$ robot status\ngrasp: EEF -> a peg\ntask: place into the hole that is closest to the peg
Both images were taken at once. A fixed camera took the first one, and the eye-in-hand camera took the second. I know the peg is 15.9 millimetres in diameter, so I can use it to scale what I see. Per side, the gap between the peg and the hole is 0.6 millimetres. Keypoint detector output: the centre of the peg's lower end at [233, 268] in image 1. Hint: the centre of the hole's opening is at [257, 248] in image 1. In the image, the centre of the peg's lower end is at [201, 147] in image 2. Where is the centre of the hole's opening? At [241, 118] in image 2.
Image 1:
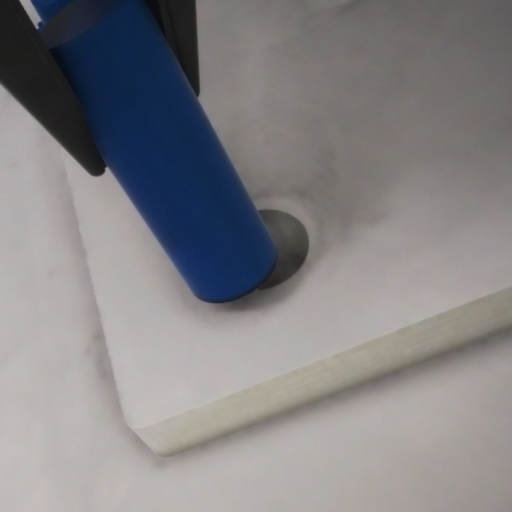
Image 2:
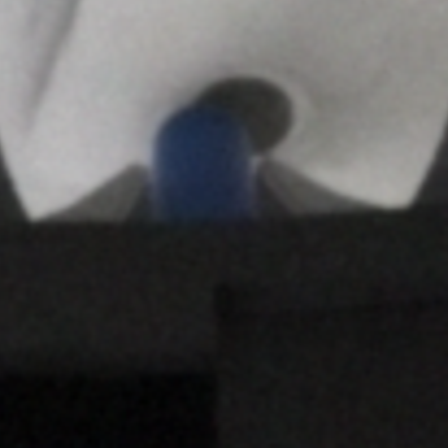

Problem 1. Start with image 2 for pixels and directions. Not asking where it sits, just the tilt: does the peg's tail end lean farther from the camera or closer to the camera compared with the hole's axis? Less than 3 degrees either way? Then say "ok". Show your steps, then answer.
Leading end at [201, 147]
20 mm back along its center line: [203, 201]
If it were straight, that would be at [203, 226]
The difference has a component of 22.8 px closer to the camera
At about 4.79 px/mm, that's 22.8 / 4.79 = 4.8 mm
Its tail end leans asin(4.8 / 20) = 14° that way, so its leading end points farther from the camera
Answer: closer
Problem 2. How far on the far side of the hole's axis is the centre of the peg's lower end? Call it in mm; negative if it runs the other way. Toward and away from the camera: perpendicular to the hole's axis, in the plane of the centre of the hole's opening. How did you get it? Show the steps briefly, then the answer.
Image 2: leading end at [201, 147], hole at [241, 118]
Image 1: leading end at [233, 268], hole at [257, 248]
Let g be the gap along the axis, d the offset away from image 2's camera, and s the offset to the right in image 2
s ≈ -6.7 mm
In image 2 it looks 4.5 mm out along the axis: 0.6 g + 0.8 d + 0.02 s = 4.5
In image 1 it looks -1.7 mm out along the axis: 0.62 g - 0.71 d + 0.34 s = -1.7
Solving: g = 4.1 mm, d = 2.7 mm
Answer: 2.7
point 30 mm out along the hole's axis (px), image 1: [208, 128]
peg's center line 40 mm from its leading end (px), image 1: [115, 72]
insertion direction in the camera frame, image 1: [0.41, 0.56, 0.72]
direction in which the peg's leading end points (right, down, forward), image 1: [0.51, 0.67, 0.53]
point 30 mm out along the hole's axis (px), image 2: [249, 236]
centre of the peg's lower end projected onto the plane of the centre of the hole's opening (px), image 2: [201, 133]
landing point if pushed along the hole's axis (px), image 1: [239, 281]
